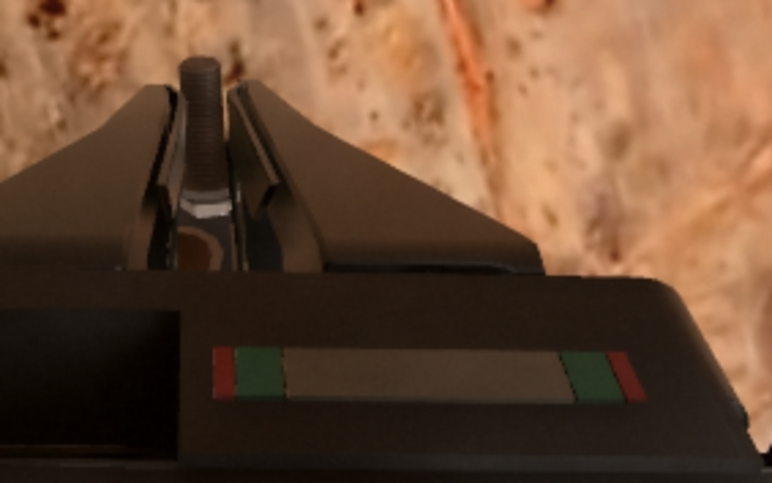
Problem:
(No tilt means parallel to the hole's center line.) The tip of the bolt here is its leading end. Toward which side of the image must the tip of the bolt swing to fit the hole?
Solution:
Right
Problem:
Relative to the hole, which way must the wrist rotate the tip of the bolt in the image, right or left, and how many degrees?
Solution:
Right, 4 degrees
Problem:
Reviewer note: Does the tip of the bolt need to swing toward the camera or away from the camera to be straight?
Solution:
The tip needs to swing 7° away from the camera.
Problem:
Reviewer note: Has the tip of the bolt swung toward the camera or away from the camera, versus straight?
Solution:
The tip has swung 7° toward the camera.
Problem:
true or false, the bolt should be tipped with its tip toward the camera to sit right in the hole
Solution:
false
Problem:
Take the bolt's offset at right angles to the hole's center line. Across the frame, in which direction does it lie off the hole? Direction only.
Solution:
right
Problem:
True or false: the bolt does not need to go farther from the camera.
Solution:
True
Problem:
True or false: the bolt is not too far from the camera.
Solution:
False
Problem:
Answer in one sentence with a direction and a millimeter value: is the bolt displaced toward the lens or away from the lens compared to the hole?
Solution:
It is displaced 2.7 mm away from the lens.
